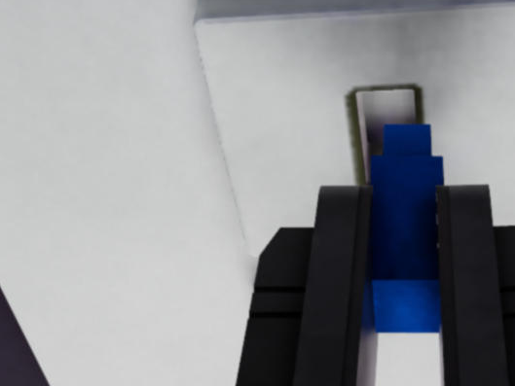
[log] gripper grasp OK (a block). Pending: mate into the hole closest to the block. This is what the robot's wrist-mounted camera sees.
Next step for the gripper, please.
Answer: Tilt the block's rear end 6° to the far side, pivoting on its leading end. Move the block 3.0 mm left and 3.0 mm to the far side. Then guide it straight in.

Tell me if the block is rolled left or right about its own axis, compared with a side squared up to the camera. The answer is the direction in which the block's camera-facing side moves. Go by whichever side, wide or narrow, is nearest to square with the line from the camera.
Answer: Left

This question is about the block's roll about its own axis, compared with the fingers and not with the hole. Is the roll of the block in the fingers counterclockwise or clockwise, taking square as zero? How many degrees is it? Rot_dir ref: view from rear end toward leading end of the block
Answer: Counterclockwise, 1°
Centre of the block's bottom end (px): x=409, y=173
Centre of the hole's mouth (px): x=389, y=142
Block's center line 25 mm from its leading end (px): x=410, y=301
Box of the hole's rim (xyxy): [354, 89, 420, 190]
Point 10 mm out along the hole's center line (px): x=389, y=189
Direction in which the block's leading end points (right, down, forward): [0.02, -0.65, 0.76]
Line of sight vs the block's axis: 40°
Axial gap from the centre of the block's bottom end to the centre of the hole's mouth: 9.7 mm
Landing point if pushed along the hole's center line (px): x=408, y=127
